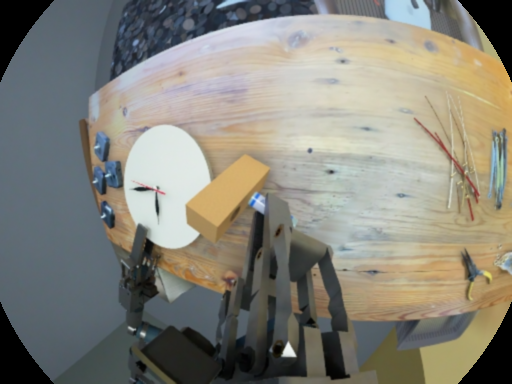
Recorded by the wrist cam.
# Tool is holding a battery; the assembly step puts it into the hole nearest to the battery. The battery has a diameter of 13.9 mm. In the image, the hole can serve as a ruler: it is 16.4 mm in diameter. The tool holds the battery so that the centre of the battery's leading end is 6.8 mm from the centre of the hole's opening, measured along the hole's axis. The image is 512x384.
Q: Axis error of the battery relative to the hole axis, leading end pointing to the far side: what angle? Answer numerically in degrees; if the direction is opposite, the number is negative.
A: -6
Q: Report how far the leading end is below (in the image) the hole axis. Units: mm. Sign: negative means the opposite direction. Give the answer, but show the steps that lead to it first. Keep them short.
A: Leading end at (251, 197), hole at (235, 213)
Gap along the axis ≈ 6.8 mm
Pushed straight in, it lands at (245, 194)
Its miss has a component of 22.5 px toward the top of the picture
Scale that way ≈ 1.04 px/mm
Offset = 22.5 / 1.04 = 21.6 mm
Answer: -21.6
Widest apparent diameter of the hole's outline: 17 px
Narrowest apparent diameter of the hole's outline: 4 px
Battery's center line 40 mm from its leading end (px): (287, 221)
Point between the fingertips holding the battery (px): (270, 210)
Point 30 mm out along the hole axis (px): (261, 230)
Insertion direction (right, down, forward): [-0.85, -0.50, 0.18]
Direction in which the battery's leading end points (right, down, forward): [-0.83, -0.55, 0.08]
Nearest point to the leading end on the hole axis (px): (241, 217)
